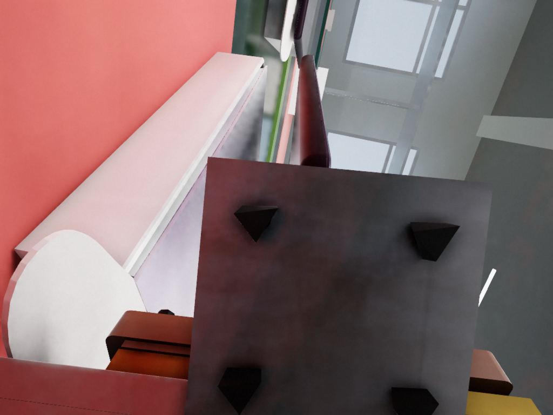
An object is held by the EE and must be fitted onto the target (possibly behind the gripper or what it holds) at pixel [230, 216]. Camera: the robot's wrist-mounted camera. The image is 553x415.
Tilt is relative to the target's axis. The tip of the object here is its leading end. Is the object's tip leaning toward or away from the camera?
It's leaning toward the camera.
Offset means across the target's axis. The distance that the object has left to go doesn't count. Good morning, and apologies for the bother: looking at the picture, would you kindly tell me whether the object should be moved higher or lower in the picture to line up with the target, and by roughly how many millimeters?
Lower, by 25.4 mm
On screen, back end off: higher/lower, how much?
Higher, 7°
